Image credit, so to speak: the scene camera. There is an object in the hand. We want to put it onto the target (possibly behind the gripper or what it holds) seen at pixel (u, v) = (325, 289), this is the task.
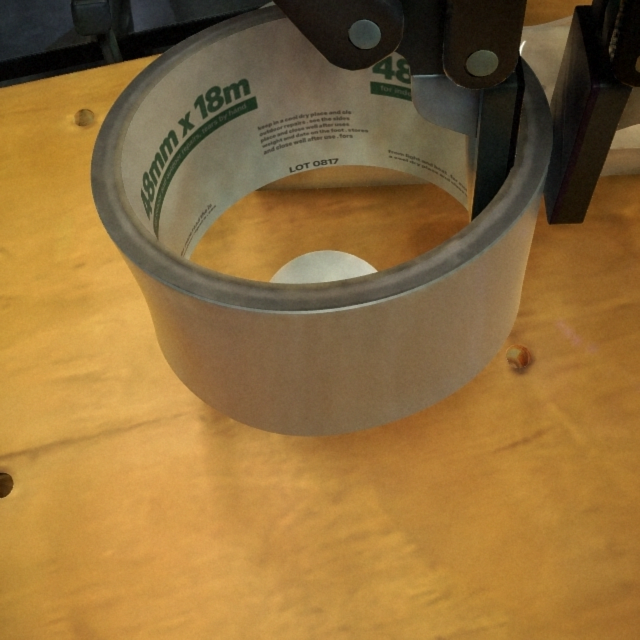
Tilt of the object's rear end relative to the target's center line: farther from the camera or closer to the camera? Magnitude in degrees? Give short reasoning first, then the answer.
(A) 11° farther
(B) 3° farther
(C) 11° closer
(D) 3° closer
If it were straight, the object would be seen about 28° from end-on
It's seen about 39° from end-on
Its rear end leans 39 - 28 = 11° farther from the camera, so its lower end points closer to the camera
Answer: A
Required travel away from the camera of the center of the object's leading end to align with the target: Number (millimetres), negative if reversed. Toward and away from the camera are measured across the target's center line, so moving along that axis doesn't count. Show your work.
Lower end at (332, 273), target at (325, 289)
Gap along the axis ≈ 9.9 mm
Pushed straight on, it lands at (333, 291)
Its miss has a component of 1.8 px closer to the camera
Scale that way ≈ 3.41 px/mm
Offset = 1.8 / 3.41 = 0.5 mm
Answer: +0.5
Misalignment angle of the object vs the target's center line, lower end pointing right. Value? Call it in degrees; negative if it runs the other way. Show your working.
Lower end at (332, 273)
30 mm back along its center line: (321, 188)
If it were straight, that would be at (330, 208)
The difference has a component of 8.2 px left
At about 4.6 px/mm, that's 8.2 / 4.6 = 1.8 mm
Its rear end leans asin(1.8 / 30) = 3° that way, so its lower end points right
Answer: +3
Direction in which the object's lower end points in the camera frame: [0.10, 0.57, 0.81]
